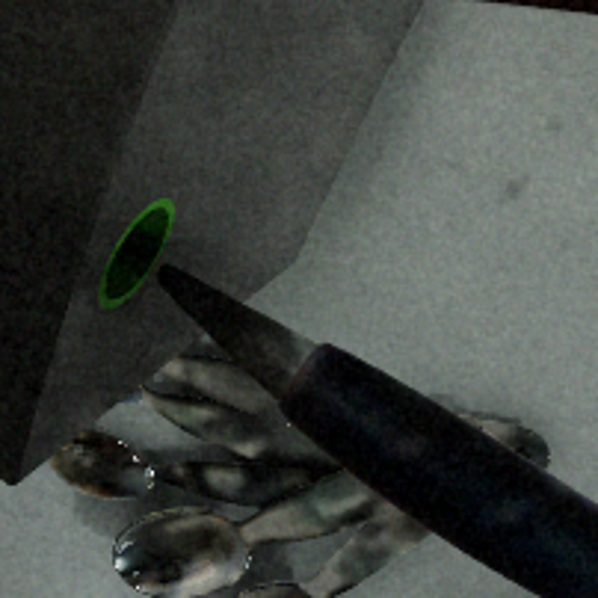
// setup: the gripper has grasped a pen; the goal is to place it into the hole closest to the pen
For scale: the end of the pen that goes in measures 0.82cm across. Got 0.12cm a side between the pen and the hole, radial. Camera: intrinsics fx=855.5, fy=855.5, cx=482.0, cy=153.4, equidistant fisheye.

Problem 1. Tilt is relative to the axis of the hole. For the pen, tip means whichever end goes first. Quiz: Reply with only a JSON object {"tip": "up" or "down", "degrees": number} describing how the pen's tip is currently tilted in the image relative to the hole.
{"tip": "up", "degrees": 5}
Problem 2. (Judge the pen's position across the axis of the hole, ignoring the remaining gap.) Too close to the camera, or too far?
Too close.
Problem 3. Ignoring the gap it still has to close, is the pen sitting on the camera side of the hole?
Yes
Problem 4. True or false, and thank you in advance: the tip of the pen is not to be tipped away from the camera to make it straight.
False
